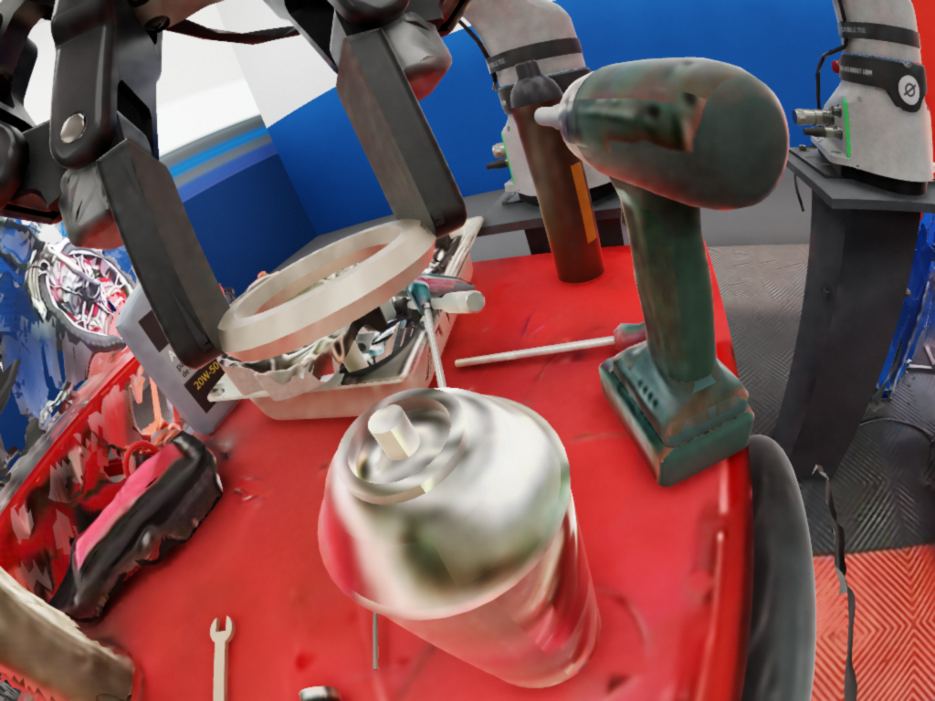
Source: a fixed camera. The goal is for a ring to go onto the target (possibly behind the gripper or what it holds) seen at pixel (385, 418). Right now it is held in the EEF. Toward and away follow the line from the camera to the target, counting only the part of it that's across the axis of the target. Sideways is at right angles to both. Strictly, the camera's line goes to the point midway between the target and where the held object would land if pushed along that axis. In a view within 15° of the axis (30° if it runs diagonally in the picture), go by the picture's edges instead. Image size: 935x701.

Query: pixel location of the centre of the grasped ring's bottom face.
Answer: [329, 295]
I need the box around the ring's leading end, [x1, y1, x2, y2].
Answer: [230, 243, 437, 365]
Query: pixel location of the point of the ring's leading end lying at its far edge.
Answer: [317, 277]
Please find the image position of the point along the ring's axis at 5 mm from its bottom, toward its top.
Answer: [316, 269]
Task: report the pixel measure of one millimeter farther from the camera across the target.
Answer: 3.0
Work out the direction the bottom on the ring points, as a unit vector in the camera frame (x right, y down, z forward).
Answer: [0.33, 0.81, 0.48]
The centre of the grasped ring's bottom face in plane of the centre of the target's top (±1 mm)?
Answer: No
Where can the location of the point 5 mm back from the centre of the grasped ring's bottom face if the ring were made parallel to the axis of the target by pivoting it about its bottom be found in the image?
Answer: [316, 270]
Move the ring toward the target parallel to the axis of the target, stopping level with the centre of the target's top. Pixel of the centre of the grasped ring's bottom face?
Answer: [394, 408]
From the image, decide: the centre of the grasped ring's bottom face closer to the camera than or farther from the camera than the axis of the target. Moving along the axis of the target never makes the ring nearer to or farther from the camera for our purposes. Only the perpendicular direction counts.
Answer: Farther
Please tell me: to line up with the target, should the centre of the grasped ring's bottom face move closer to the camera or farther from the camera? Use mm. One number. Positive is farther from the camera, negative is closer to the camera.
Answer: -1.1
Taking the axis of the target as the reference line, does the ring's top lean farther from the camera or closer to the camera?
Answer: Farther
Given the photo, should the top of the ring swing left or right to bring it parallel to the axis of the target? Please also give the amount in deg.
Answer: Left, 2°
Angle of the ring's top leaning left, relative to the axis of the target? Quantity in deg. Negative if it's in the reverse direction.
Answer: -2
